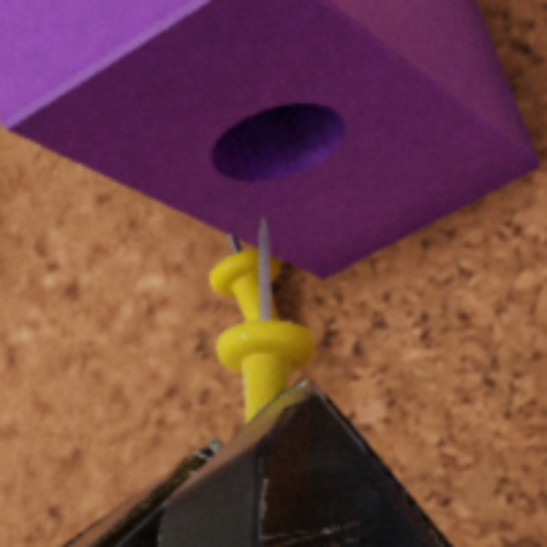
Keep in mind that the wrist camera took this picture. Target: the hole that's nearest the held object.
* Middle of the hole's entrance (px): [278, 143]
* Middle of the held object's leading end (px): [263, 216]
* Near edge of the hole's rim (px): [269, 108]
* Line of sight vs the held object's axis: 61°
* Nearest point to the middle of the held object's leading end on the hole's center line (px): [303, 226]

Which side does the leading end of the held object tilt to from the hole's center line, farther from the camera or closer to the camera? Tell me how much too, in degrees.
Farther, 2°

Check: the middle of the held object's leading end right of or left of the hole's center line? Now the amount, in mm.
Left, 3.0 mm

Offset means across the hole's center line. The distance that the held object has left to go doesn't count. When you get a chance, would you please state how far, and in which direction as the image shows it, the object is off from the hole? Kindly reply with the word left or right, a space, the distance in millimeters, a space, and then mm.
left 3.0 mm

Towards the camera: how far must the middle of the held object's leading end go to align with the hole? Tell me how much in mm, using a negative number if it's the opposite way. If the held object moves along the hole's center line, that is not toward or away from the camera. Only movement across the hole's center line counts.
-3.8

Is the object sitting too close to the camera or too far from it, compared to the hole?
Too close

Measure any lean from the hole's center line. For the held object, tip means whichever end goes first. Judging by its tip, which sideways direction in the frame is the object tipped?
Right

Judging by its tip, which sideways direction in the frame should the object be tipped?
Left
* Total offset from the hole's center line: 4.9 mm
